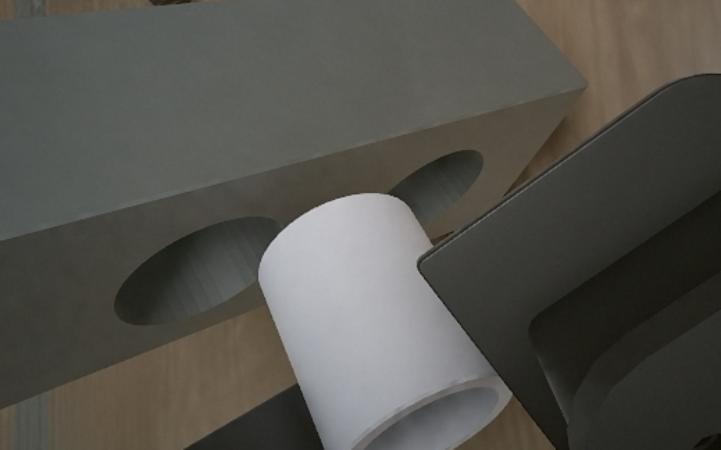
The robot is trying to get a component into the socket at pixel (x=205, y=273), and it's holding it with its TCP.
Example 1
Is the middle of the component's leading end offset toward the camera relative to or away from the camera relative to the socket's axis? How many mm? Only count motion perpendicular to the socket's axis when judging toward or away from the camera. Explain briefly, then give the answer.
Leading end at (338, 251), socket at (205, 273)
Gap along the axis ≈ 15.2 mm
Pushed straight in, it lands at (302, 193)
Its miss has a component of 22.5 px toward the camera
Scale that way ≈ 2.04 px/mm
Offset = 22.5 / 2.04 = 11.0 mm
So: Toward, 11.0 mm
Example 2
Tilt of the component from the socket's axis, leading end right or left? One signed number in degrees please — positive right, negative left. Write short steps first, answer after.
Leading end at (338, 251)
30 mm back along its center line: (402, 378)
If it were straight, that would be at (419, 379)
The difference has a component of 17.3 px left
At about 5.55 px/mm, that's 17.3 / 5.55 = 3.1 mm
Its back end leans asin(3.1 / 30) = 6° that way, so its leading end points right
So: 6
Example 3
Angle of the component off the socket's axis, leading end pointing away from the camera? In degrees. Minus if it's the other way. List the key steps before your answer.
If it were straight, the component would be seen about 69° from end-on
It's seen about 57° from end-on
Its back end leans 69 - 57 = 12° toward the camera, so its leading end points away from the camera
So: 12
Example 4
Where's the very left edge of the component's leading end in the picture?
(261, 287)
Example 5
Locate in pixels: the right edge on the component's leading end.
(413, 216)
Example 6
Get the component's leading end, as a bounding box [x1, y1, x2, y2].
[257, 191, 413, 302]
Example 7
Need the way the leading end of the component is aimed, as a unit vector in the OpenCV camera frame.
[-0.43, -0.71, 0.56]
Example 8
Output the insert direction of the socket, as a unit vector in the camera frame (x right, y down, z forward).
[-0.53, -0.77, 0.36]
